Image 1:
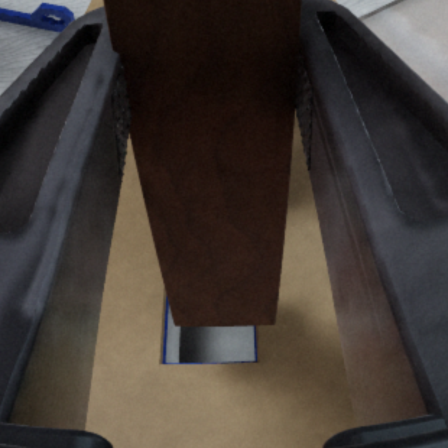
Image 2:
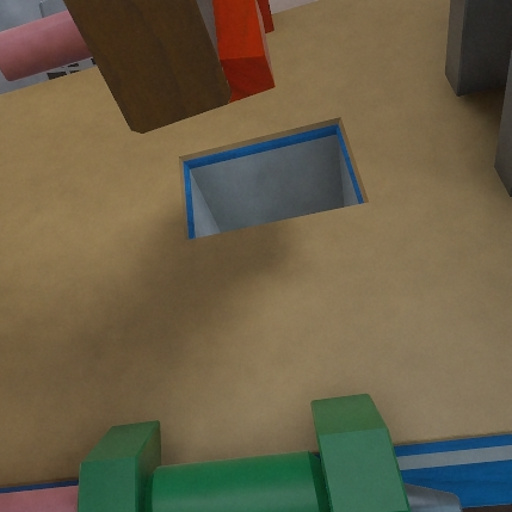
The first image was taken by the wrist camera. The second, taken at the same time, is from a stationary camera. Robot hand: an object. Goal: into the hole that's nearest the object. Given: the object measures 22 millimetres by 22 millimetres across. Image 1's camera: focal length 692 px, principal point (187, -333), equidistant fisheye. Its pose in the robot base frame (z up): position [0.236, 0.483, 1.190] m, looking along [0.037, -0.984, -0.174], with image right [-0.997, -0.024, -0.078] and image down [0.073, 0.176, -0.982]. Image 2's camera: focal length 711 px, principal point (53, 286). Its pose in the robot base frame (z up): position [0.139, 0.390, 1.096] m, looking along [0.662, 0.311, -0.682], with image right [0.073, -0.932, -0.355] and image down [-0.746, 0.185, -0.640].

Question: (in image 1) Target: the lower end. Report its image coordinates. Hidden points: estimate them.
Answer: (225, 288)
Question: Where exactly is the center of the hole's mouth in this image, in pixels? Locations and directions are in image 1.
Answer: (209, 315)
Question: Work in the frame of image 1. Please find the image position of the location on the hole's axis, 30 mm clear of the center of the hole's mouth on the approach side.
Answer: (202, 265)
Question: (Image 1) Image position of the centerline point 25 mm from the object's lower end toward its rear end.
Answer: (222, 247)
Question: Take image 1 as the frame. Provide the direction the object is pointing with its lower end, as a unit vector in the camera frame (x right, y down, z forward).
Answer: [0.06, 0.96, 0.29]
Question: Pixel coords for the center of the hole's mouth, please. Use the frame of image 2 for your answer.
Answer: (264, 177)
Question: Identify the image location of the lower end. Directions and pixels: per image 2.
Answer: (200, 75)
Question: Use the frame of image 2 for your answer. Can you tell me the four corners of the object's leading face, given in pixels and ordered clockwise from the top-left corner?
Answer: (138, 62), (261, 14), (276, 91), (137, 139)
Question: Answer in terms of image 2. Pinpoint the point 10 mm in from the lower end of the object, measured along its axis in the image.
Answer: (179, 23)
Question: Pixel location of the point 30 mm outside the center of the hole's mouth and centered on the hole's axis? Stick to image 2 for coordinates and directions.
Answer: (236, 39)
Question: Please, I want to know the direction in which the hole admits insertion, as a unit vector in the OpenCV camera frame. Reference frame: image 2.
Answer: [0.35, 0.64, 0.68]
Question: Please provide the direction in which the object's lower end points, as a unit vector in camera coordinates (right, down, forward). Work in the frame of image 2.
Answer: [0.46, 0.60, 0.66]
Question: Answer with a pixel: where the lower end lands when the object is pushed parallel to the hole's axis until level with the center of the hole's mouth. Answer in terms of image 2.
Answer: (233, 203)
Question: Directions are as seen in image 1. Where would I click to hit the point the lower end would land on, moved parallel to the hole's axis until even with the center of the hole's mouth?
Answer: (230, 334)
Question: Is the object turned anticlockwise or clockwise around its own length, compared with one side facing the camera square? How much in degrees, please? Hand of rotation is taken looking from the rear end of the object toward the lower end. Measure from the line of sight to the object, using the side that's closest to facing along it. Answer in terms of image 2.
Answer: 10° clockwise
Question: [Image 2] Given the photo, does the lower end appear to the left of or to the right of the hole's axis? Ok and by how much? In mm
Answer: 6.6 mm left
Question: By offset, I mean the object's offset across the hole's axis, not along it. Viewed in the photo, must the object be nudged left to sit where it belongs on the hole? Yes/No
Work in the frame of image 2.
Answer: No
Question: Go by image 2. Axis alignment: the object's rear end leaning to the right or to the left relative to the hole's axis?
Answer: Left
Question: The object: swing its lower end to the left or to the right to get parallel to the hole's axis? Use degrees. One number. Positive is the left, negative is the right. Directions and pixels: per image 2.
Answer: +7
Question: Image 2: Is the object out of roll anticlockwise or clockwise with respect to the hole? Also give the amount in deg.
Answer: 1° clockwise
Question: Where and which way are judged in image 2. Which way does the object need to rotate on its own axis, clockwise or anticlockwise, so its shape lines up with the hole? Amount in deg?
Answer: 1° anticlockwise
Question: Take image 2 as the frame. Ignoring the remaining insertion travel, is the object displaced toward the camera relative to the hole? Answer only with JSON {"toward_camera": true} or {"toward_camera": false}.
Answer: {"toward_camera": true}
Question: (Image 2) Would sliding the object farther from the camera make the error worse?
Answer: No
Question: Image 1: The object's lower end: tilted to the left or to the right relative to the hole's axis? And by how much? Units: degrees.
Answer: 1° left
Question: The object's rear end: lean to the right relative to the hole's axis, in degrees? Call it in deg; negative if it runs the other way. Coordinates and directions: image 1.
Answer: +1
